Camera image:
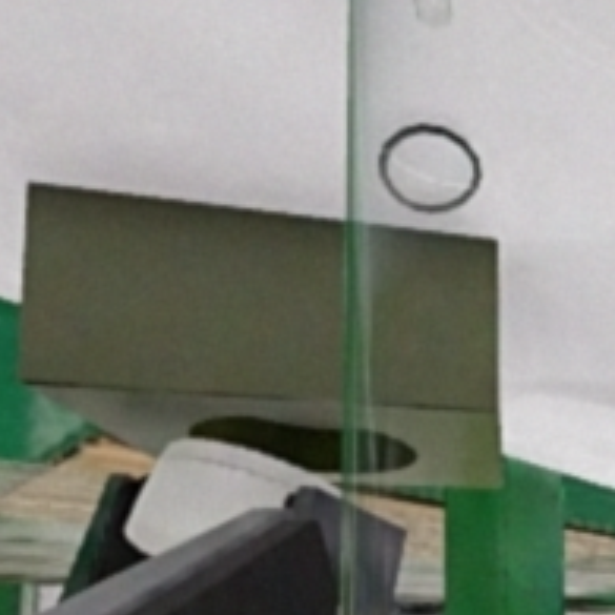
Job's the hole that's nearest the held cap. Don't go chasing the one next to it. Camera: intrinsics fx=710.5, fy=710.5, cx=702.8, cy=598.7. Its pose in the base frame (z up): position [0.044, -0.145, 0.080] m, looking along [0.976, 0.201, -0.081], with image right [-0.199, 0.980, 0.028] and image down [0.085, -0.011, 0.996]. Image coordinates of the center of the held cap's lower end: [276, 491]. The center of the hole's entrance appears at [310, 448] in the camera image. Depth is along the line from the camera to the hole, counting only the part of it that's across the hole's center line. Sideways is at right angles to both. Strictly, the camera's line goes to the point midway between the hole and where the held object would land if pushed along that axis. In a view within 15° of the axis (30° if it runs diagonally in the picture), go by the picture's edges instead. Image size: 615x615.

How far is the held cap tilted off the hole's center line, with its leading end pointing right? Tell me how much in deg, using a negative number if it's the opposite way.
18

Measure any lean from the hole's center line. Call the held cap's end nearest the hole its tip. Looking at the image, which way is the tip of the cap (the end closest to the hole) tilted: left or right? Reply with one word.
right

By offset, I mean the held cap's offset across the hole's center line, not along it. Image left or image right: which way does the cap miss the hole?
Image left

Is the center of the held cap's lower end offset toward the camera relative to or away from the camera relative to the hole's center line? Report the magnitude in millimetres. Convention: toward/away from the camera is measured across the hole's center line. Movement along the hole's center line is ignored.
Hard to tell from this view: probably between 8 mm toward and 3 mm away. A closer look or another angle would help.

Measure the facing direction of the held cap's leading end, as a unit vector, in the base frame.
[0.19, 0.27, -0.94]

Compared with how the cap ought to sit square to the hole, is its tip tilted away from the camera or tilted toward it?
Away from the camera

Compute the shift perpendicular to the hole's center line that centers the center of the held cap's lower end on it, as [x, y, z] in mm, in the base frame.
[4.1, 5.0, 0.0]

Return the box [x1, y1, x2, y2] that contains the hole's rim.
[188, 414, 417, 474]

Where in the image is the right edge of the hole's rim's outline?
[417, 460]

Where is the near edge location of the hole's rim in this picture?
[313, 418]

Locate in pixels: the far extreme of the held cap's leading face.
[274, 516]

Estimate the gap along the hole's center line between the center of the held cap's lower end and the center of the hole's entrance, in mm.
10 mm

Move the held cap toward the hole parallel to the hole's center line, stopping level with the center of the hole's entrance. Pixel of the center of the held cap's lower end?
[277, 442]
